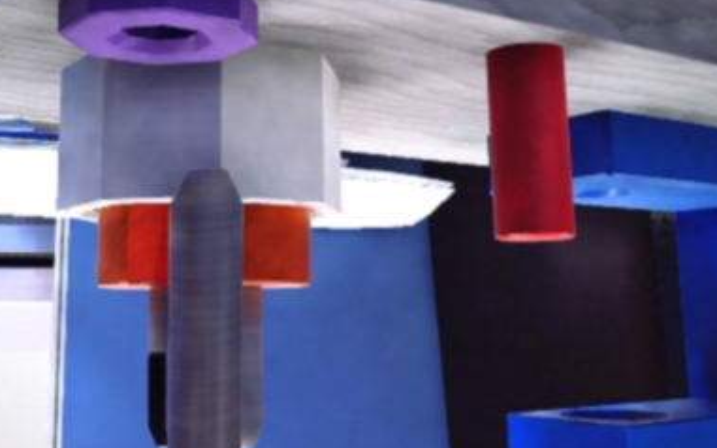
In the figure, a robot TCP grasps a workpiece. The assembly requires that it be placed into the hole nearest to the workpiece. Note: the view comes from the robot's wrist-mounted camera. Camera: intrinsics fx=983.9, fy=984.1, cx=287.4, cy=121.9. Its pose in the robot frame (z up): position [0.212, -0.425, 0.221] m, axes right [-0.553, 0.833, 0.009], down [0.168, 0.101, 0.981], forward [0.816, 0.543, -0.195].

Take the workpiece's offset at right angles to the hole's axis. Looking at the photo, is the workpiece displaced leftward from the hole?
No
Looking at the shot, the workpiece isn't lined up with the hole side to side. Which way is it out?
Right
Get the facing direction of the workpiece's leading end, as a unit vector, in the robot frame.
[-0.15, -0.07, -0.99]
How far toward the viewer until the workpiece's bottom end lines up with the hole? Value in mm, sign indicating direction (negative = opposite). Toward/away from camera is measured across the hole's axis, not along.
+0.2
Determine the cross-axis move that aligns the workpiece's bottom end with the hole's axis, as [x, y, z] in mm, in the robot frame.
[2.1, -4.3, 0.0]
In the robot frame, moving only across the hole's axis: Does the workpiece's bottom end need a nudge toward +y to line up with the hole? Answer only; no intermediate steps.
no
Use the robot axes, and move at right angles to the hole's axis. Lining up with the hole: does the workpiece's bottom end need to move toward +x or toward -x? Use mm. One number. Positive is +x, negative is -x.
+2.1
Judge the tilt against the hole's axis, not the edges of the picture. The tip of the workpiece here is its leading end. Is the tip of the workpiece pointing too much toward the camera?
Yes
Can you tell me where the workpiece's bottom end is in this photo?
(207, 167)
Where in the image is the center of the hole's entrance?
(159, 40)
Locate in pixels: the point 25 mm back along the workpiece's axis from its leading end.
(204, 431)
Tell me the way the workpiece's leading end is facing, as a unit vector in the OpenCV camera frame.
[0.01, -1.00, 0.03]
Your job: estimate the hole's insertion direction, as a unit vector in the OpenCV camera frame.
[-0.01, -0.98, 0.20]
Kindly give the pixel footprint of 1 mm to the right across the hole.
10.3
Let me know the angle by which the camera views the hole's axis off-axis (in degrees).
74 deg
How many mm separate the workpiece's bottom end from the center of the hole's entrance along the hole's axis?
12.5 mm
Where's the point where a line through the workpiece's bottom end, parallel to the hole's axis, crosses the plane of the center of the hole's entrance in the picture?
(208, 42)
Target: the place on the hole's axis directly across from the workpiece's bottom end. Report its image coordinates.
(157, 167)
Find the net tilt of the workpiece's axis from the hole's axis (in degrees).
9 deg
